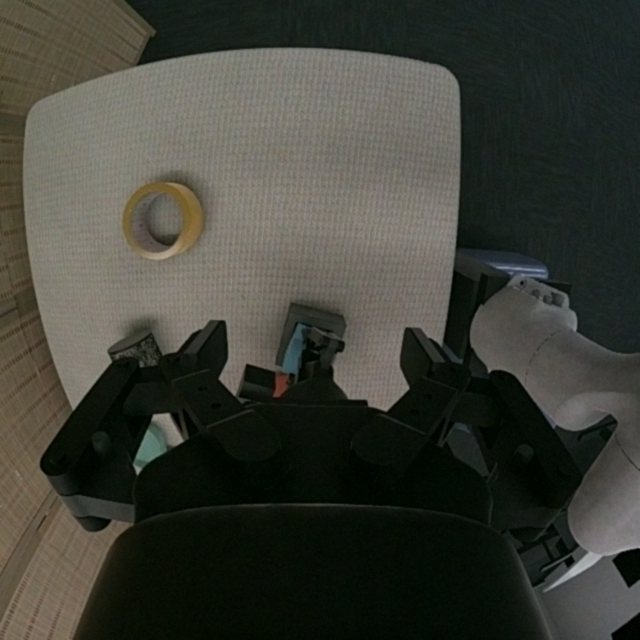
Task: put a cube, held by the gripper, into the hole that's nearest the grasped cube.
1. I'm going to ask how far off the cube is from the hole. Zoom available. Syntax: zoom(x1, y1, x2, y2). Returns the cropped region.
zoom(250, 300, 350, 400)
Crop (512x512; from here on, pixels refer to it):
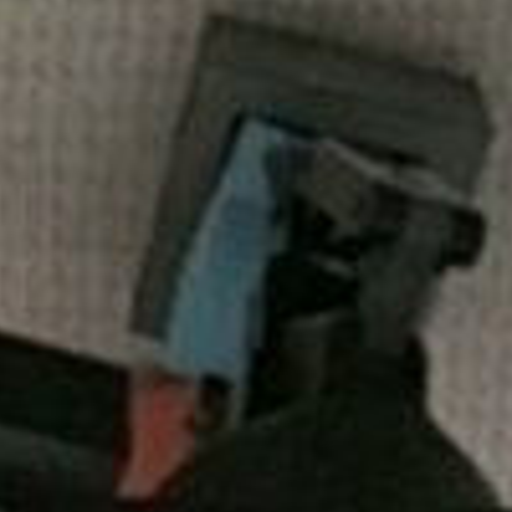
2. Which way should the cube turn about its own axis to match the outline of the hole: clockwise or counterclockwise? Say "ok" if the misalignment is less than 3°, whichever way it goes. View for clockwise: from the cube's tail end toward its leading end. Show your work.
Across its leading end, its midline runs from (213, 197) to (387, 263)
Matched to the hole, that would run from (210, 205) to (390, 255)
So it's rolled about 6° clockwise
So: Counterclockwise
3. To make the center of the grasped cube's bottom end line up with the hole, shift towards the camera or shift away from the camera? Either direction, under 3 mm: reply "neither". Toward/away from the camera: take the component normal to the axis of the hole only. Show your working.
Leading end at (300, 230), hole at (305, 223)
Gap along the axis ≈ 4.8 mm
Pushed straight in, it lands at (300, 222)
Its miss has a component of 0.6 px towards the camera
Scale that way ≈ 3.31 px/mm
Offset = 0.6 / 3.31 = 0.2 mm
So: neither
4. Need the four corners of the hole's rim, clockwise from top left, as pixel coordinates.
(233, 110), (429, 159), (372, 328), (185, 284)
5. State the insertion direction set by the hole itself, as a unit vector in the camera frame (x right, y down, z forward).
[-0.05, -0.37, 0.93]
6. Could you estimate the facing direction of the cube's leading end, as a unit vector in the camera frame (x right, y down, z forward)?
[0.03, -0.35, 0.94]
